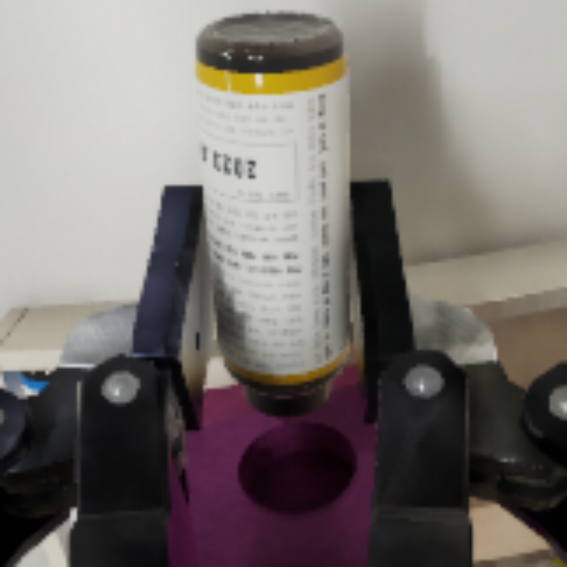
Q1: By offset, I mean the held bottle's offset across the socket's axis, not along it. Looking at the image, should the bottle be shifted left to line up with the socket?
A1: Yes
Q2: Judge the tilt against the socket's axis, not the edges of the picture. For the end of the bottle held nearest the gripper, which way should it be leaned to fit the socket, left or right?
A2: left
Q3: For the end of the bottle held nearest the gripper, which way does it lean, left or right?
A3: right
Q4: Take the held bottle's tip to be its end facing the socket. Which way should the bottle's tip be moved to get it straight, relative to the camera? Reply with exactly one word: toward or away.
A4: away
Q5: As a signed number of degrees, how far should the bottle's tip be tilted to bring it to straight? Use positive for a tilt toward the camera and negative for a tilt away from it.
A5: -6°
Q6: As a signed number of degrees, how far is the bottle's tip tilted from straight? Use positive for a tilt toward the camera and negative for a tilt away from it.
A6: +6°
